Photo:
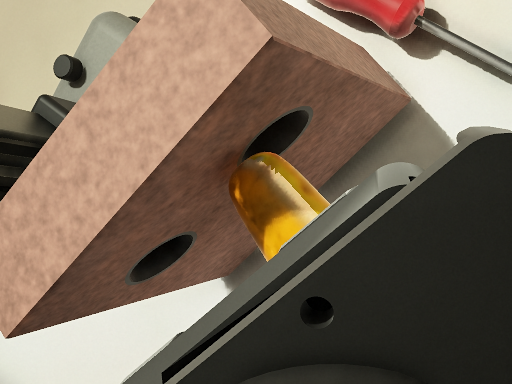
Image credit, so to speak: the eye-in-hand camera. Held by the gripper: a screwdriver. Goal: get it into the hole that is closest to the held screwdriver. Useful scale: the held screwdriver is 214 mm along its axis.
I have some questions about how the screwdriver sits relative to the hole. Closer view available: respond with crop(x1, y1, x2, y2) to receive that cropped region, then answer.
crop(60, 20, 310, 270)
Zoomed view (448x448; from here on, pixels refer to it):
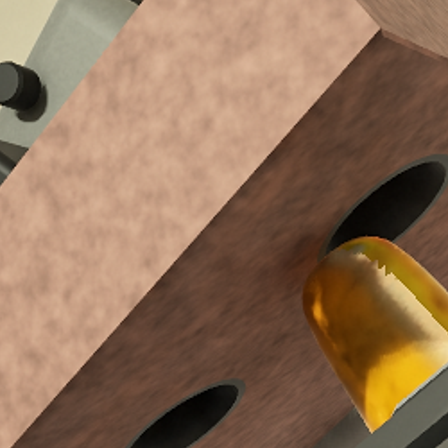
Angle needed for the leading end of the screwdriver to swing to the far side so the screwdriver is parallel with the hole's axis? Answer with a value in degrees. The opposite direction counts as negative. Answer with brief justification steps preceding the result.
Leading end at (330, 256)
10 mm back along its center line: (368, 304)
If it were straight, that would be at (367, 302)
The difference has a component of 2.8 px to the far side
At about 1.79 px/mm, that's 2.8 / 1.79 = 1.6 mm
Its rear end leans asin(1.6 / 10) = 9° that way, so its leading end points to the near side
Final answer: 9
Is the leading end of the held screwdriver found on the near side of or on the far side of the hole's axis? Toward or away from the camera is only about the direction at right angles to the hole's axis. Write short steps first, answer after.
Leading end at (330, 256), hole at (386, 216)
Gap along the axis ≈ 1.7 mm
Pushed straight in, it lands at (324, 248)
Its miss has a component of 14.2 px to the near side
Scale that way ≈ 2.05 px/mm
Offset = 14.2 / 2.05 = 6.9 mm
Final answer: Near side
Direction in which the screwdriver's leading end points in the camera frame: [-0.62, -0.77, 0.14]
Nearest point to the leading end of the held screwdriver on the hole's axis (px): (392, 223)
